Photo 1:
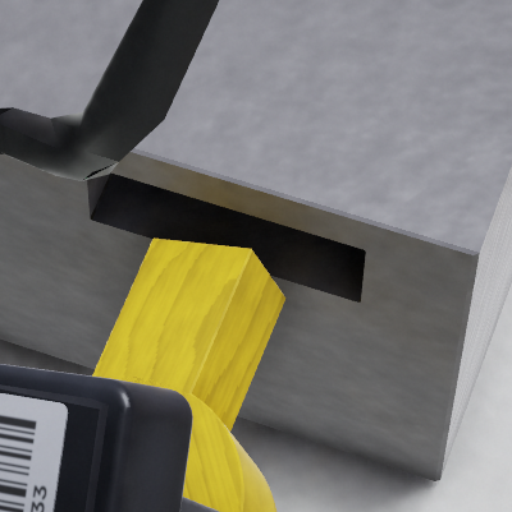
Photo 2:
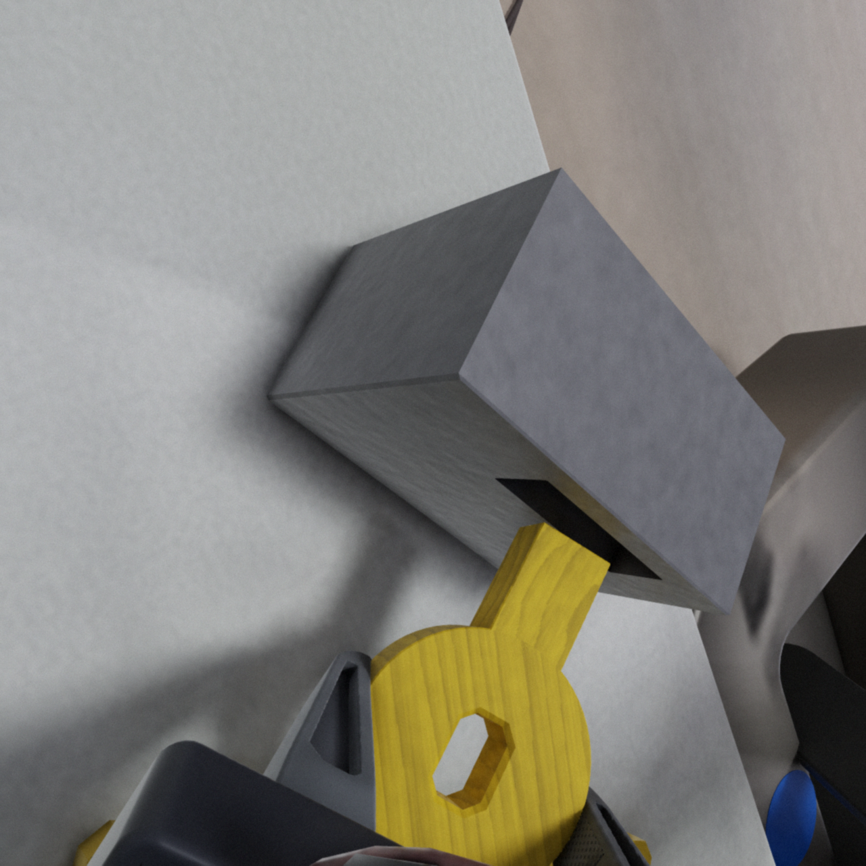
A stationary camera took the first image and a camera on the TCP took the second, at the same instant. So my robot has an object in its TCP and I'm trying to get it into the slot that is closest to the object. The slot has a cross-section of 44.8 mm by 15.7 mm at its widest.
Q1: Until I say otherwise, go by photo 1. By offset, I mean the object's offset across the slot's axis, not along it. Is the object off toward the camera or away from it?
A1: away
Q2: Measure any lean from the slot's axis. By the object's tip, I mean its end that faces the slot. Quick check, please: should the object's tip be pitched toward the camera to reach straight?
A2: No
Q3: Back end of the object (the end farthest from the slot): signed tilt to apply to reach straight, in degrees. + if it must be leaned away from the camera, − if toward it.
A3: -4°
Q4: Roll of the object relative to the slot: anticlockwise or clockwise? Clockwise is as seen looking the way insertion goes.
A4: Anticlockwise
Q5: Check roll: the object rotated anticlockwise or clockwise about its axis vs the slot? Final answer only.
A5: Anticlockwise
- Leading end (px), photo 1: (219,267)
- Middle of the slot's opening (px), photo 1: (224,234)
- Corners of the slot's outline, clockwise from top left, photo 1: (86,165), (365,250), (360,303), (89,219)
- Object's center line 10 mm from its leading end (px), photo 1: (196,321)
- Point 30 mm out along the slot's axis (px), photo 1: (155,396)
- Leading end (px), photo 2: (564,544)
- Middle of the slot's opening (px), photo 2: (581,530)
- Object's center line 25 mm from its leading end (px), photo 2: (515,645)
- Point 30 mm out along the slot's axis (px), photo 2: (530,656)
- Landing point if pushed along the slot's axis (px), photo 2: (569,530)
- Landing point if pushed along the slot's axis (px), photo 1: (227,248)
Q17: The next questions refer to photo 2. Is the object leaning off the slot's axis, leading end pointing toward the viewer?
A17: Yes
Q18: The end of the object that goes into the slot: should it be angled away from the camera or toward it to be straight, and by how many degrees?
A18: Away from the camera, 2°
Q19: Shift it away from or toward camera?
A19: Toward
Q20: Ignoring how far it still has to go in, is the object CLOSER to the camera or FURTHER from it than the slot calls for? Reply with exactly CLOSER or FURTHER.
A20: FURTHER
